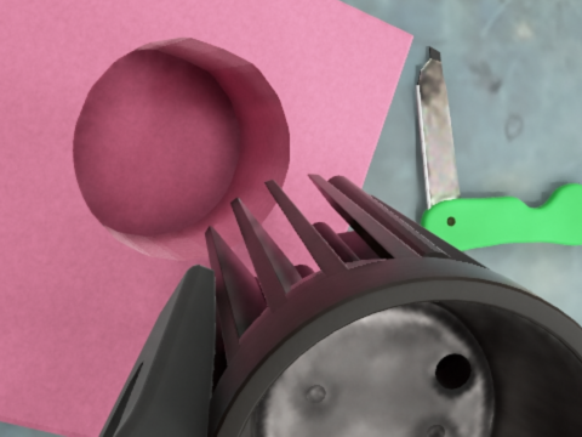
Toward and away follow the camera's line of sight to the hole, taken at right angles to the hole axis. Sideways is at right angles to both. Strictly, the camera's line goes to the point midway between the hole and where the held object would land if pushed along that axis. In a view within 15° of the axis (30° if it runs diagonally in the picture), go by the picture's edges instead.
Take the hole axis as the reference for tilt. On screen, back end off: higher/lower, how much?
Lower, 10°
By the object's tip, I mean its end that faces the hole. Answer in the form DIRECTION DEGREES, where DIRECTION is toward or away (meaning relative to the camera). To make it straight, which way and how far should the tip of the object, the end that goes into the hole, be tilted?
toward 9
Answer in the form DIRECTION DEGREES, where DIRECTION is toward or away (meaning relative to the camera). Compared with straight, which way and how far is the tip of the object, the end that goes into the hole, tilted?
away 9
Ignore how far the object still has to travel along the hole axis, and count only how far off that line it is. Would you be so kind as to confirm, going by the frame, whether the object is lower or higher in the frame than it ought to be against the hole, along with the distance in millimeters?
Lower, 17 mm
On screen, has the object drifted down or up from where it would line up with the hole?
Down
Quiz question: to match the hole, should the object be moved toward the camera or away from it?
Toward it
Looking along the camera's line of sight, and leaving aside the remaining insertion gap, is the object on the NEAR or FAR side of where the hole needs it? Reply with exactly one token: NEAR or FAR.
FAR
